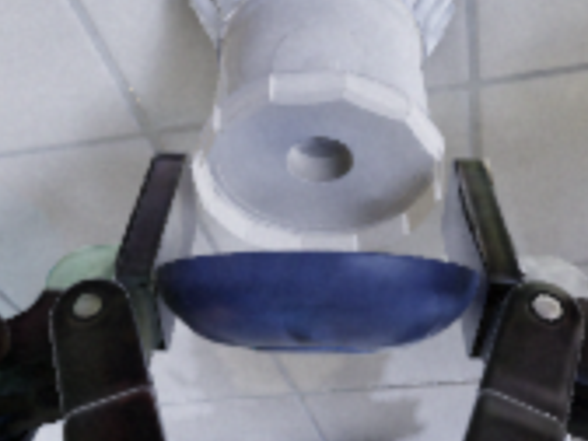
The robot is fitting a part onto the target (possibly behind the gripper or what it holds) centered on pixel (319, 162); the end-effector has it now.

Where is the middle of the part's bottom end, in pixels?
(316, 273)
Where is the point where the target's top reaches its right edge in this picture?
(440, 165)
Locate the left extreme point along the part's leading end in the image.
(158, 272)
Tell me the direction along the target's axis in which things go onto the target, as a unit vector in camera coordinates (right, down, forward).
[0.01, -0.75, 0.66]
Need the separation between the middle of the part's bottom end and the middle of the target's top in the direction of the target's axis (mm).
28.0 mm
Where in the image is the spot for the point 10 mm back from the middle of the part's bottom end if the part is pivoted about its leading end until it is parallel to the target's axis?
(315, 321)
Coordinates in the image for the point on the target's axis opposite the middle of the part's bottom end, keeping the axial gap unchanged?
(317, 272)
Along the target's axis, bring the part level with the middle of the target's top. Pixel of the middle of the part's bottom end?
(318, 163)
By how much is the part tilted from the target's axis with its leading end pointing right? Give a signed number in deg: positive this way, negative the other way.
0
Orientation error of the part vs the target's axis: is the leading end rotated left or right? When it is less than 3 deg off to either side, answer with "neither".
neither
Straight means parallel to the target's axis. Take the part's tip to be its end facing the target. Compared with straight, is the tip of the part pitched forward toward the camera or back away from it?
The tip is pitched forward toward the camera.
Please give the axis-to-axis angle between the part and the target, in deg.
26 deg
